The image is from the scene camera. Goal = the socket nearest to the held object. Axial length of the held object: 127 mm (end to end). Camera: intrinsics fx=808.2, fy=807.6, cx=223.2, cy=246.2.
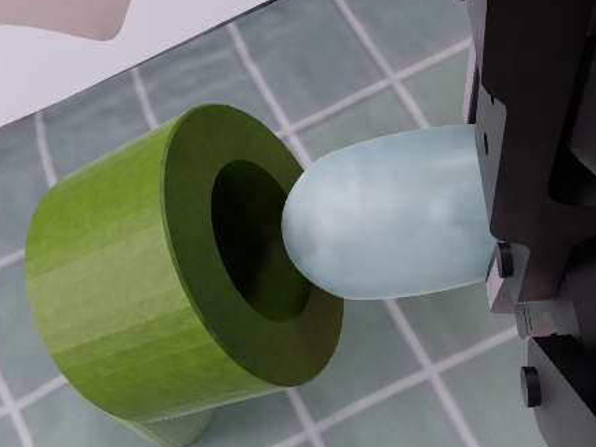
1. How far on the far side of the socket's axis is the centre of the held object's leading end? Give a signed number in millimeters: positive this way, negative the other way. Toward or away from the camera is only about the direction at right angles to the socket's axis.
+2

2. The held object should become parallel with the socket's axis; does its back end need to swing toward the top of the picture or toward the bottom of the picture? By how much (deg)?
10.0° up

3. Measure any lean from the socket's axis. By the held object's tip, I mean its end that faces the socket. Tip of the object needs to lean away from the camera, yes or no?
Yes

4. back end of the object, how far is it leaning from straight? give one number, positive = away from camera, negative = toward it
+8.8°
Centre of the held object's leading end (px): [286, 236]
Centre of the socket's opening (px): [264, 239]
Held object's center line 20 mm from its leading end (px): [379, 219]
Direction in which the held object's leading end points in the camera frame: [-0.89, 0.16, 0.43]
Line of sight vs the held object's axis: 69.0°
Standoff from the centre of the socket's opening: 4 mm
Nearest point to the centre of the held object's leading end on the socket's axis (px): [280, 233]
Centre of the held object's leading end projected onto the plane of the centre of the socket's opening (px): [270, 242]
